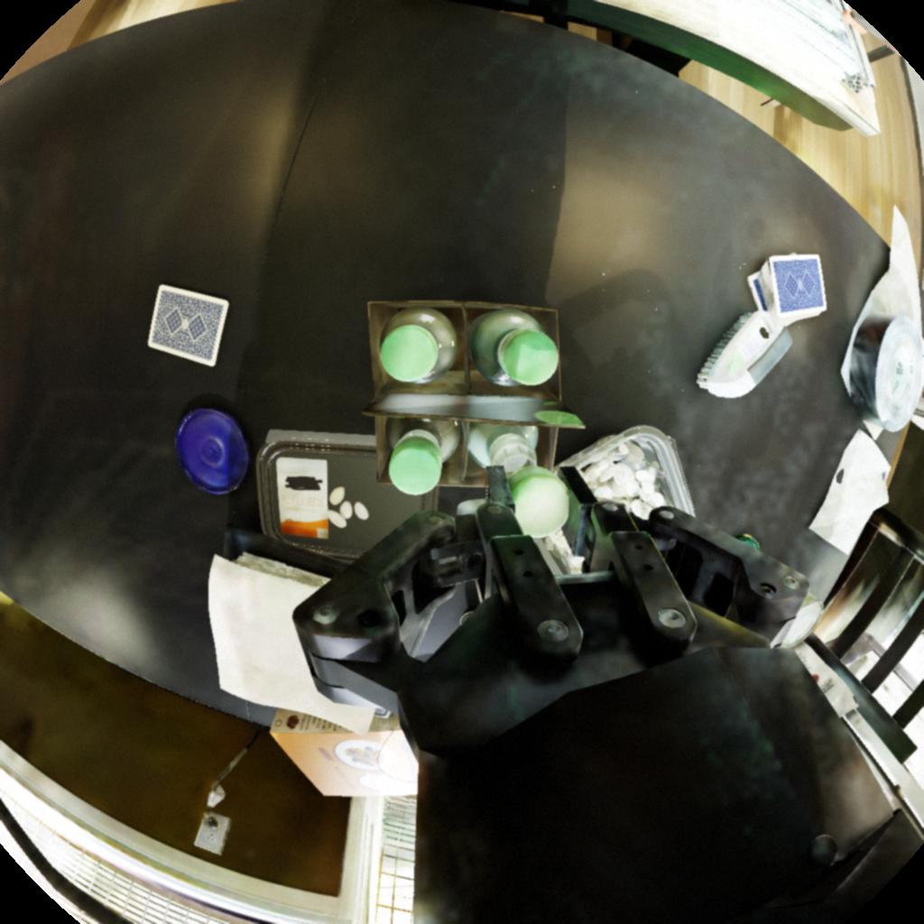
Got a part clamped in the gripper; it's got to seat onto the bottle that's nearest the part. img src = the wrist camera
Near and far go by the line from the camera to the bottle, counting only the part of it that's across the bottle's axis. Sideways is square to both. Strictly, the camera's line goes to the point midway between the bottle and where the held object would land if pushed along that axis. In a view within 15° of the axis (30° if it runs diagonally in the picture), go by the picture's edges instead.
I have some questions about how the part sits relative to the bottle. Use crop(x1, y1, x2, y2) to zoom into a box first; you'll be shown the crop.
crop(450, 410, 580, 540)
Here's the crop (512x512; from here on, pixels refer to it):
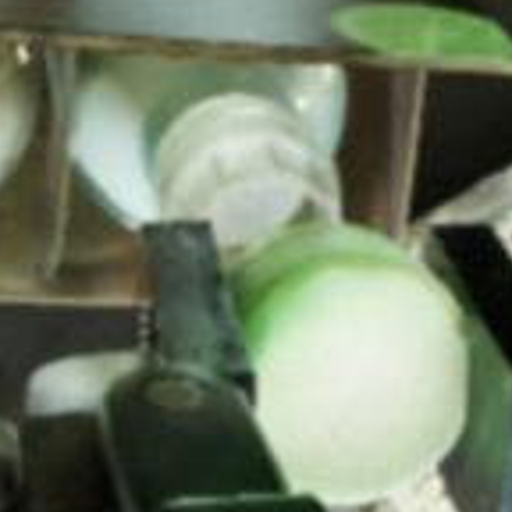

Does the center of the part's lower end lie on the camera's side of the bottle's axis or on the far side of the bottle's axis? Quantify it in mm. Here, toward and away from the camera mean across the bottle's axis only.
Camera's side, 3 mm

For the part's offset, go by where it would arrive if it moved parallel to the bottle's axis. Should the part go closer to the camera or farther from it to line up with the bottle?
Farther

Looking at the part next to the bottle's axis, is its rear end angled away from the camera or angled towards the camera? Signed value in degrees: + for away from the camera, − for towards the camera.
-9.9

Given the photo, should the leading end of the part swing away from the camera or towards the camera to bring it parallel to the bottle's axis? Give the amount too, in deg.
Towards, 9.9 degrees
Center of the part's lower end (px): (318, 339)
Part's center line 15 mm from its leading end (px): (346, 376)
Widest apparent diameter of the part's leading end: 239 px
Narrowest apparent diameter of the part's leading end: 226 px
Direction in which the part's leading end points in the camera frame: [-0.02, -0.15, 0.99]
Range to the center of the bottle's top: 20.3 cm
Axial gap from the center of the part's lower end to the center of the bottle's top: 34 mm
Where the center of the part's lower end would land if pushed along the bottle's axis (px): (265, 226)
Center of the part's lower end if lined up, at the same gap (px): (321, 365)
